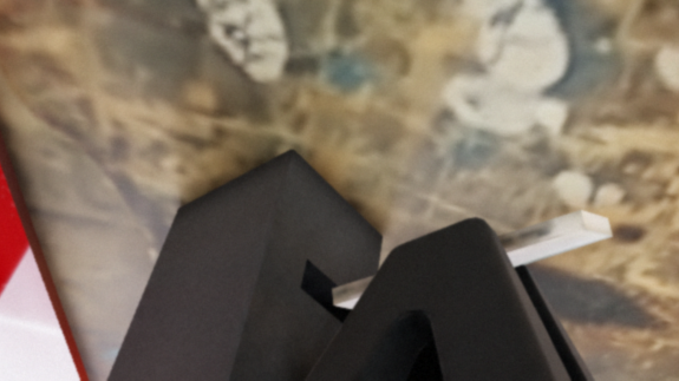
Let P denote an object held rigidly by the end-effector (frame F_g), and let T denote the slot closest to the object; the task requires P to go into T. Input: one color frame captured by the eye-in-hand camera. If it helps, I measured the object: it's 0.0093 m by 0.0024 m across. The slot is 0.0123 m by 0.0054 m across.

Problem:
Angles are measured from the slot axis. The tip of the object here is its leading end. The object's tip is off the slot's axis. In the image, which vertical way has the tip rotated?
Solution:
Up

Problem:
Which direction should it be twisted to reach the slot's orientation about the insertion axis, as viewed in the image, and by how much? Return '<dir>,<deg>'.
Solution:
clockwise,25

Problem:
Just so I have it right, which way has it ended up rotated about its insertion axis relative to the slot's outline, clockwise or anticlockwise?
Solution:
Anticlockwise

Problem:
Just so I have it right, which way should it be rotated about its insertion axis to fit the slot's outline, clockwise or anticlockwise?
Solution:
Clockwise

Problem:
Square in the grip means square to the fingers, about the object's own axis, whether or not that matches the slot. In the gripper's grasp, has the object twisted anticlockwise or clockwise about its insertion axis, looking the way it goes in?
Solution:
Anticlockwise

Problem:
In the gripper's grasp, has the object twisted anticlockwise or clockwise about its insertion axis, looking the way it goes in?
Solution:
Anticlockwise

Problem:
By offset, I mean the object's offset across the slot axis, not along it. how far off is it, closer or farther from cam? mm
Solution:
closer, 1.3 mm

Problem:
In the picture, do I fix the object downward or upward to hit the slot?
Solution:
Fix it upward in the picture.

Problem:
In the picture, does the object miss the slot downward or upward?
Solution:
It misses downward in the picture.

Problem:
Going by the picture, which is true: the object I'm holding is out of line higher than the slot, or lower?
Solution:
lower
